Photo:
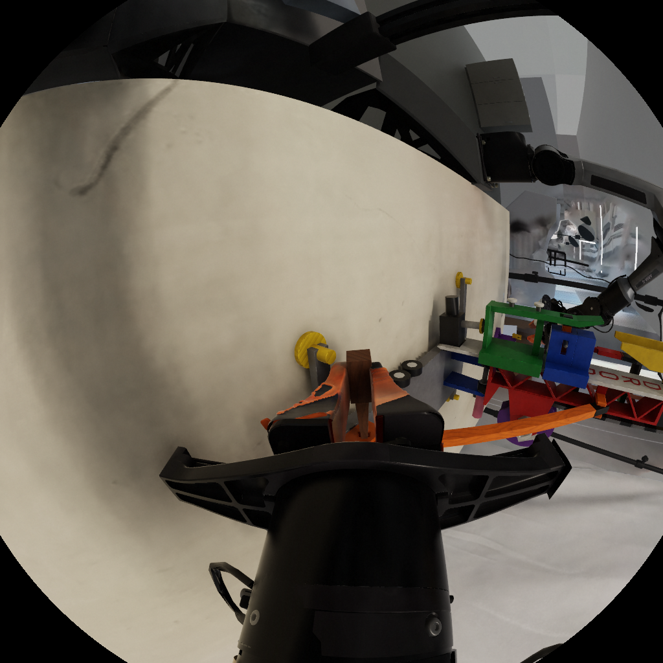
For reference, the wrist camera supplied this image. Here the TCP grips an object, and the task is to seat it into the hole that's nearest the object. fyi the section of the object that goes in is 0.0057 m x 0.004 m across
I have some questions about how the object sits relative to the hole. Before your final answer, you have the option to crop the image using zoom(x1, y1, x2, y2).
zoom(320, 390, 420, 490)
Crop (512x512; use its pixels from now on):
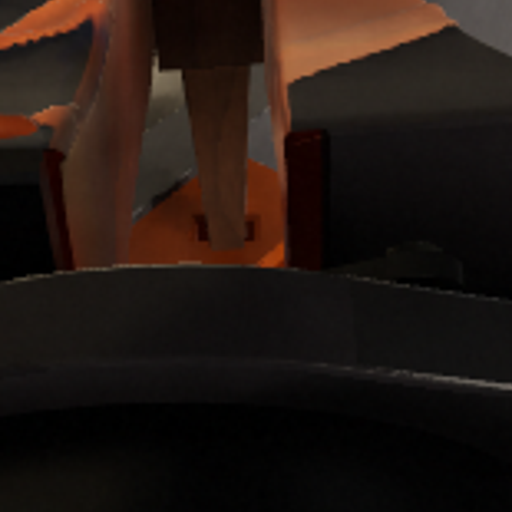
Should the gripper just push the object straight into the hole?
Not yet. Tilt the object's rear end 7 degrees away from the camera, pivoting on its leading end. Twist it 3 degrees clockwise, as seen from its rear end. Move the object 4.1 mm away from the camera. Then slide it straight in.
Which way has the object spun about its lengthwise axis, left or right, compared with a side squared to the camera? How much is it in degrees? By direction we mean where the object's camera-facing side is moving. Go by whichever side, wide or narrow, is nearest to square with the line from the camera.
Can't tell exactly from this view: probably between 18 degrees left and 12 degrees right. I'd look again from closer, or from another side.
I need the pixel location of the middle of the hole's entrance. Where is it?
[225, 228]
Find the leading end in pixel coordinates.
[227, 240]
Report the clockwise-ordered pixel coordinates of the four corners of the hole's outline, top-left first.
[196, 217], [255, 216], [255, 238], [194, 240]
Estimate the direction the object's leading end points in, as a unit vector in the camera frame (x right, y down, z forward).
[0.12, 0.88, 0.45]
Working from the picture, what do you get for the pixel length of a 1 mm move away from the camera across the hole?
4.5
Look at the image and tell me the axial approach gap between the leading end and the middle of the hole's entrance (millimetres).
1.2 mm
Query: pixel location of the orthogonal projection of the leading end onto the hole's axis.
[225, 222]
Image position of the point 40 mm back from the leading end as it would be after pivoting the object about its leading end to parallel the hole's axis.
[214, 14]
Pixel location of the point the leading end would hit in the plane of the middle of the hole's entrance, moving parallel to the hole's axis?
[227, 246]
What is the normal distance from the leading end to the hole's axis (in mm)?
4.1 mm
